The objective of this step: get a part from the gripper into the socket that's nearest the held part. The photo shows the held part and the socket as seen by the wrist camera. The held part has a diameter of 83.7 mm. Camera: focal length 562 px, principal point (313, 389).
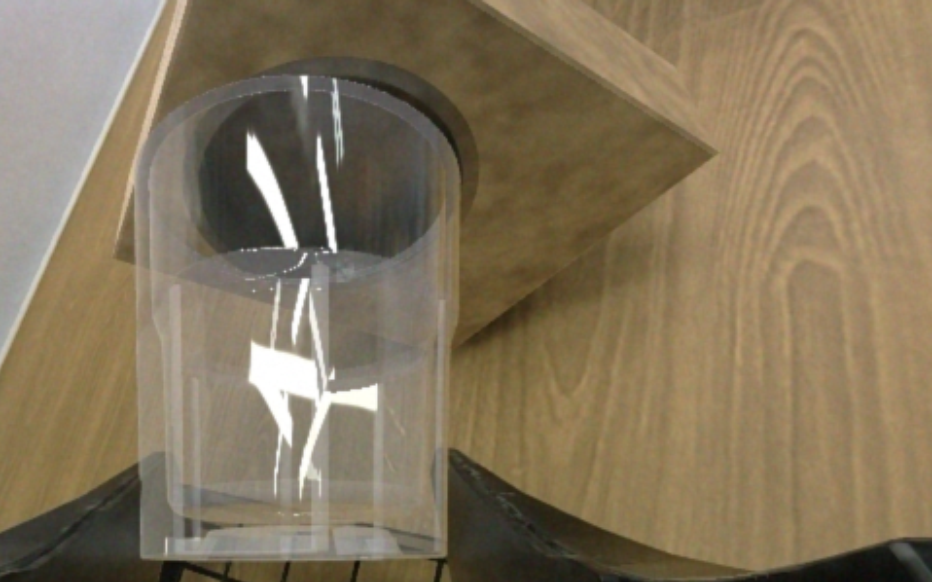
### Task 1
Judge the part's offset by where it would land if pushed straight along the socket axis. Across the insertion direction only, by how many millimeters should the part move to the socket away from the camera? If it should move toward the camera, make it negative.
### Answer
+25 mm
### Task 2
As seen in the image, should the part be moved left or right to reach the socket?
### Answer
Right
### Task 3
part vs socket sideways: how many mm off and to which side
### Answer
9 mm, left
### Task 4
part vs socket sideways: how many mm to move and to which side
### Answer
9 mm, right
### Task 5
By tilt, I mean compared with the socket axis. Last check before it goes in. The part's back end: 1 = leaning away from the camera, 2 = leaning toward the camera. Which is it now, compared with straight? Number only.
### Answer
1
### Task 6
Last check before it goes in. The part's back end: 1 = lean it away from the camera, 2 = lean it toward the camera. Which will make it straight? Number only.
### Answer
2
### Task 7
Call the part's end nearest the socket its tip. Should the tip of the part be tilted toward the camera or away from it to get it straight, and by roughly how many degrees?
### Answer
Away from the camera, 10°
